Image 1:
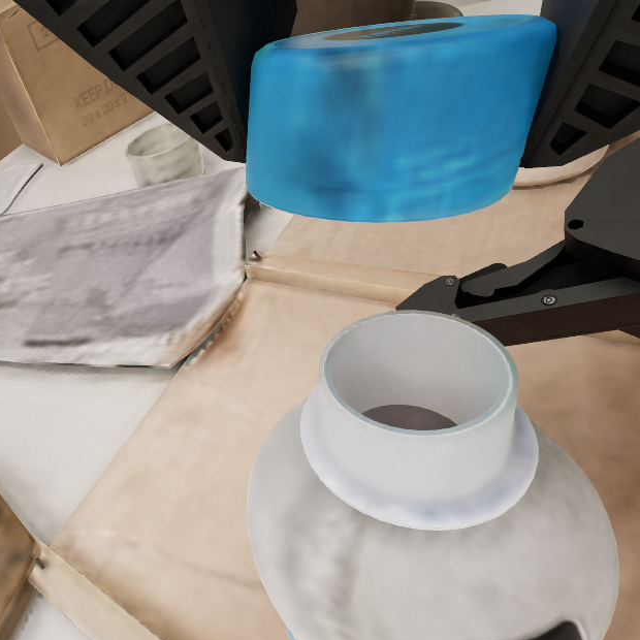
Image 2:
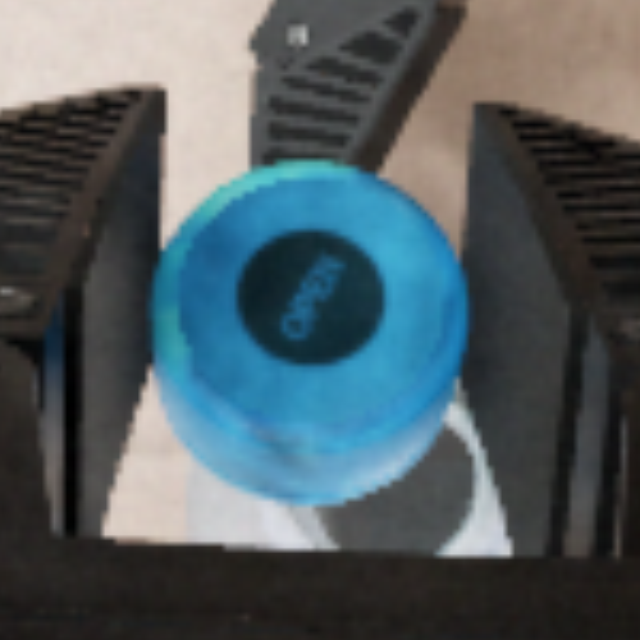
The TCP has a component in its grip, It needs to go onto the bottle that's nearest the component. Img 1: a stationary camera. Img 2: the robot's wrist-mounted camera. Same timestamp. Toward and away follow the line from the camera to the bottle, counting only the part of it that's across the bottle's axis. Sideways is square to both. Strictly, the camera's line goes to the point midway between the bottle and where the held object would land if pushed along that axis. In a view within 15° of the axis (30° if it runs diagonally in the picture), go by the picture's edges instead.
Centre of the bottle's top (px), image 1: (409, 368)
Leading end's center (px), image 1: (365, 180)
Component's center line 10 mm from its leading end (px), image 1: (378, 98)
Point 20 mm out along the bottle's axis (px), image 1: (415, 261)
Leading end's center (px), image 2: (305, 362)
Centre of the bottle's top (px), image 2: (383, 476)
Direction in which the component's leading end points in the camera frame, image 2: [-0.04, 0.52, 0.85]
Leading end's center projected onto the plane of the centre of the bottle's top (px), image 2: (328, 390)
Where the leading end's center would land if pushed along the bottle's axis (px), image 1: (369, 317)
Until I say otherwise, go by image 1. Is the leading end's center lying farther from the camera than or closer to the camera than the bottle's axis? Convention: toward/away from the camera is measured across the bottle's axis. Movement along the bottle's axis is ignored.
Farther
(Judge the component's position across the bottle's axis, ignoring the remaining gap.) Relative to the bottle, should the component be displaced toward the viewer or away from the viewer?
Toward the viewer
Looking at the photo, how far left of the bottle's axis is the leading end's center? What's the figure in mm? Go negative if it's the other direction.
6
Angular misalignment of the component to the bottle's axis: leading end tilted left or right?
Left
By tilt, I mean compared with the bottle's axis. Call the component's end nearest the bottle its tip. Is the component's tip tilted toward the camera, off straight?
Yes.
